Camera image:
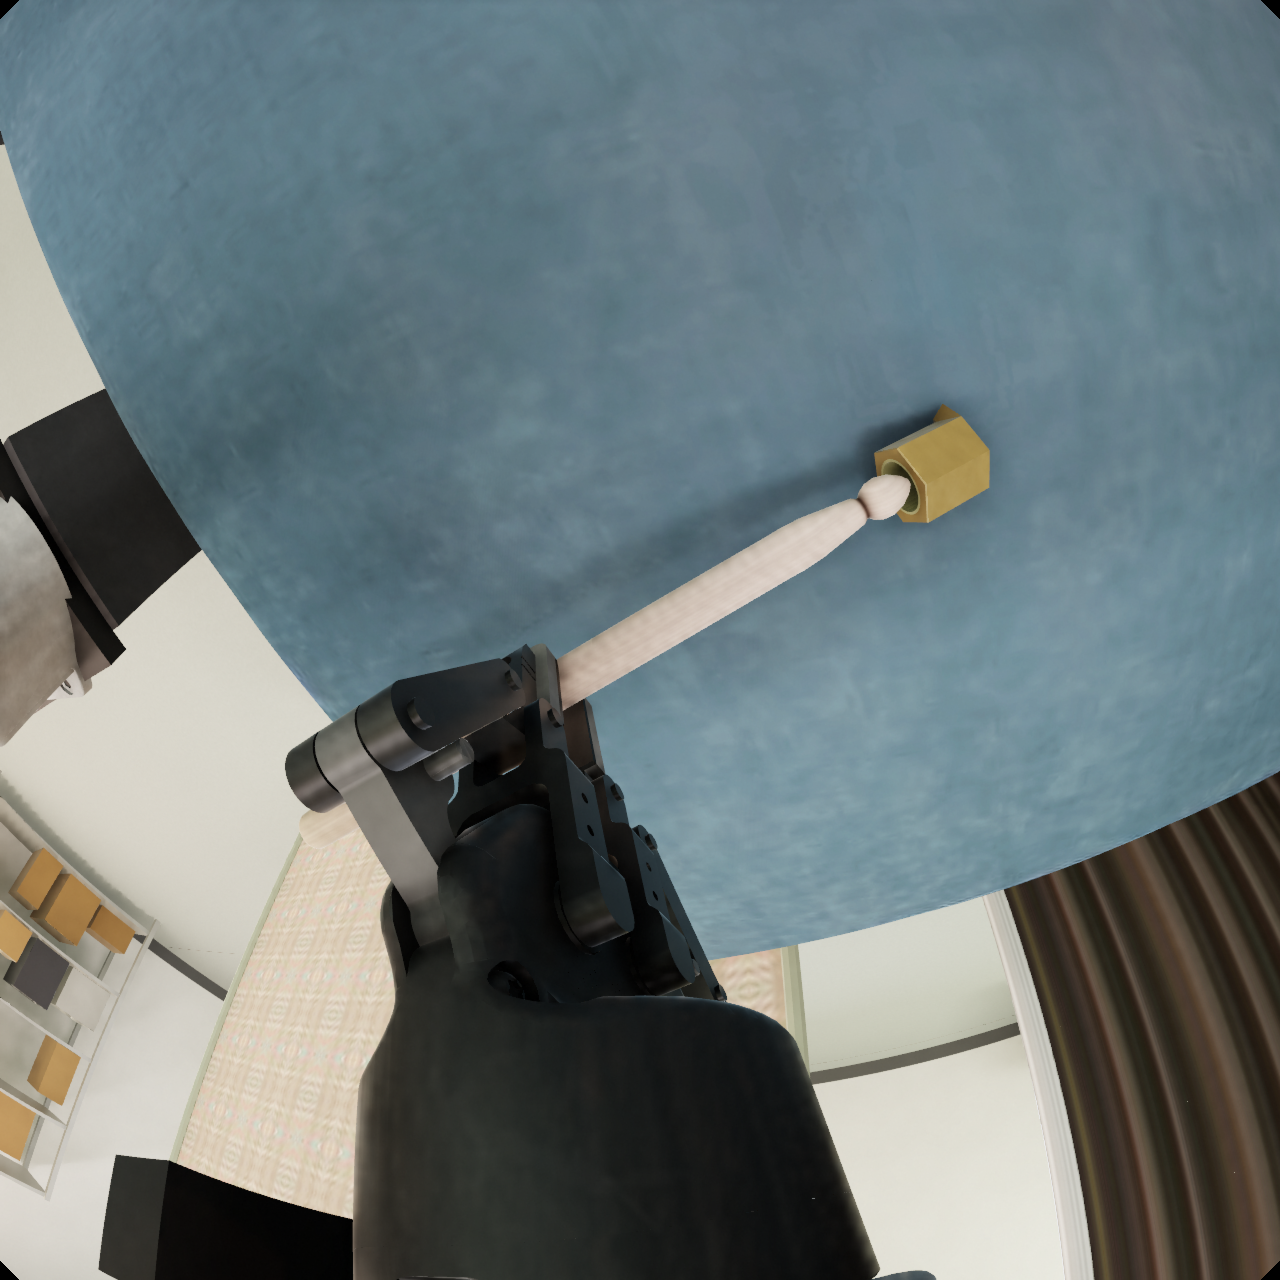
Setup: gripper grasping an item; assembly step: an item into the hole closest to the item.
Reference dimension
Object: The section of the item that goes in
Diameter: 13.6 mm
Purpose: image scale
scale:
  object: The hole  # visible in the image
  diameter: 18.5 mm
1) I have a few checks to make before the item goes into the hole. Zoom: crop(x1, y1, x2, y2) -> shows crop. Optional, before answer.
crop(760, 370, 970, 580)
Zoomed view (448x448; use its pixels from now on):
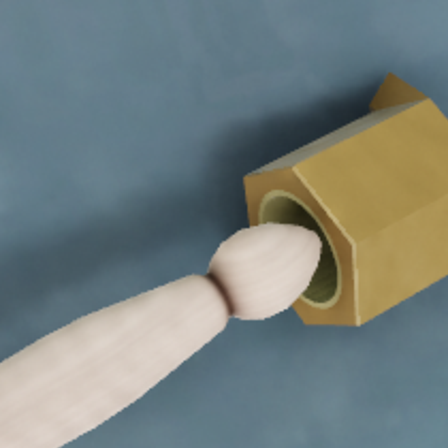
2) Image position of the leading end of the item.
(317,237)
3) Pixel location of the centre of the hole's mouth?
(299,249)
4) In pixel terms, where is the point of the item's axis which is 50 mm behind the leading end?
(49,397)
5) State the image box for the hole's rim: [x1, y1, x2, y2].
[262, 195, 337, 302]
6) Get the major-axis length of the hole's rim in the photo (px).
118 px
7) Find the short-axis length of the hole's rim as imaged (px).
57 px
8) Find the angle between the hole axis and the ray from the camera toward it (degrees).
60°
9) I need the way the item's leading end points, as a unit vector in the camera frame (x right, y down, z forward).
[0.86, -0.51, -0.07]
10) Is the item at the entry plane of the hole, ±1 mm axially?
Yes
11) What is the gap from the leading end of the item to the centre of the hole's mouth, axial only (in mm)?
0.3 mm
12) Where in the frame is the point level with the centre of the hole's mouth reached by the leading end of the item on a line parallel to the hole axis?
(319,237)
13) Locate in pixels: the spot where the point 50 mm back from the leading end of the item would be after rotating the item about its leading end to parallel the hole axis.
(50,380)
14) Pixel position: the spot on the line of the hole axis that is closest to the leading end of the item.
(298,250)
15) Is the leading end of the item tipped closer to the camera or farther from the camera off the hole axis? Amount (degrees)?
Closer, 6°
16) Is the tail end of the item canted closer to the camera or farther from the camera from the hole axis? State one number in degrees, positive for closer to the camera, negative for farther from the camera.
-6
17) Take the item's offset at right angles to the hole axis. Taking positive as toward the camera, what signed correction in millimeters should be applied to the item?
-7.4 mm
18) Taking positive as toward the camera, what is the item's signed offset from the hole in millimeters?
+7.4 mm
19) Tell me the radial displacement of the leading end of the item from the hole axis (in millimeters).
7.4 mm
